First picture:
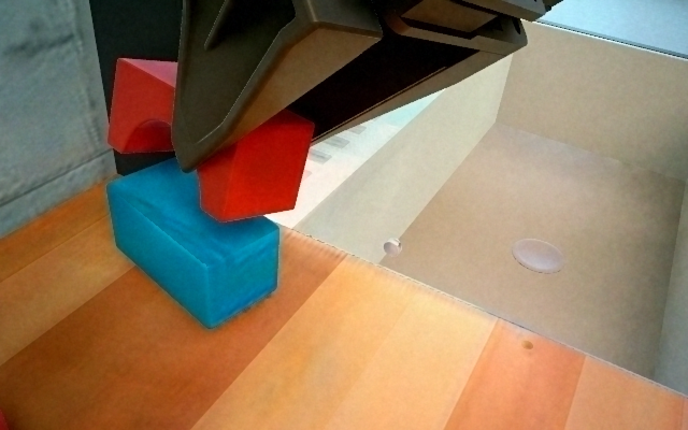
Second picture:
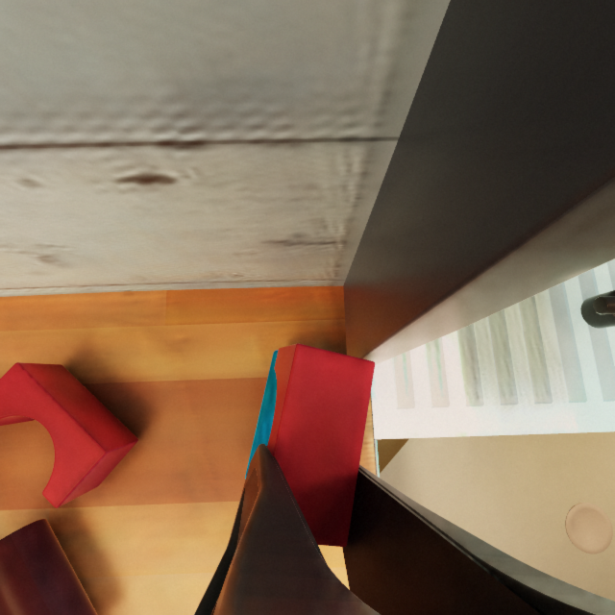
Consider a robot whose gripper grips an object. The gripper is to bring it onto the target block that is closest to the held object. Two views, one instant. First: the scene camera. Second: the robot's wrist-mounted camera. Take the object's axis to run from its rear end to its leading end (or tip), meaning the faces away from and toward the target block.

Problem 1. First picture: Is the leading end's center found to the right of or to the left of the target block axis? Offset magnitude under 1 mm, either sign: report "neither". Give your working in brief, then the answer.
Leading end at [198, 176], target block at [190, 202]
Gap along the axis ≈ 9.7 mm
Pushed straight on, it lands at [199, 201]
Its miss has a component of 9.7 px right
Scale that way ≈ 3.12 px/mm
Offset = 9.7 / 3.12 = 3.1 mm
So: right
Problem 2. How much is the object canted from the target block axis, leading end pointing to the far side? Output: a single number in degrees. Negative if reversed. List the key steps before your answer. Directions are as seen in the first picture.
Leading end at [198, 176]
10 mm back along its center line: [204, 147]
If it were straight, that would be at [196, 149]
The difference has a component of 3.1 px to the far side
At about 1.63 px/mm, that's 3.1 / 1.63 = 1.9 mm
Its rear end leans asin(1.9 / 10) = 11° that way, so its leading end points to the near side
So: -11
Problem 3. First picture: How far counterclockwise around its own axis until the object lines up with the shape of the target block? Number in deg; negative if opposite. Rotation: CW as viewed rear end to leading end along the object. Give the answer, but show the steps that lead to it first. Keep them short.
Across its leading end, its midline runs from [158, 180] to [233, 173]
Matched to the target block, that would run from [158, 180] to [233, 173]
So it's rolled about 0°
So: 0
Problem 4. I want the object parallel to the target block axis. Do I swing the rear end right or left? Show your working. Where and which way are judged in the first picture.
Leading end at [198, 176]
10 mm back along its center line: [204, 147]
If it were straight, that would be at [196, 149]
The difference has a component of 7.5 px right
At about 3.28 px/mm, that's 7.5 / 3.28 = 2.3 mm
Its rear end leans asin(2.3 / 10) = 13° that way, so its leading end points left
So: left
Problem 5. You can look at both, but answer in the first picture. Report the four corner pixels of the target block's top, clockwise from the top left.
[103, 181], [177, 153], [282, 224], [206, 265]
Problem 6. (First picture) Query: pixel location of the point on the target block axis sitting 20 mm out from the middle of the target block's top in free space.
[186, 150]
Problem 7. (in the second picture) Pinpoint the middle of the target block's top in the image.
[292, 420]
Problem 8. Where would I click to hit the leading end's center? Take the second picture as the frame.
[297, 428]
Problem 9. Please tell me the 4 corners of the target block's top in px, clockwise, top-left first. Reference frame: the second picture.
[273, 349], [338, 362], [312, 497], [243, 481]
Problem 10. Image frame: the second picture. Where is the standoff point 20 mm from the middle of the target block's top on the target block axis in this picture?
[289, 427]
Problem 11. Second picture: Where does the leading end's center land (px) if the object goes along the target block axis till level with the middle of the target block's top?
[298, 424]
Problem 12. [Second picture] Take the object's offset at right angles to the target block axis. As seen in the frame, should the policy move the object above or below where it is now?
Above
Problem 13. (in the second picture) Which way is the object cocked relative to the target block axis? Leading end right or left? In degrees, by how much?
left, 17°
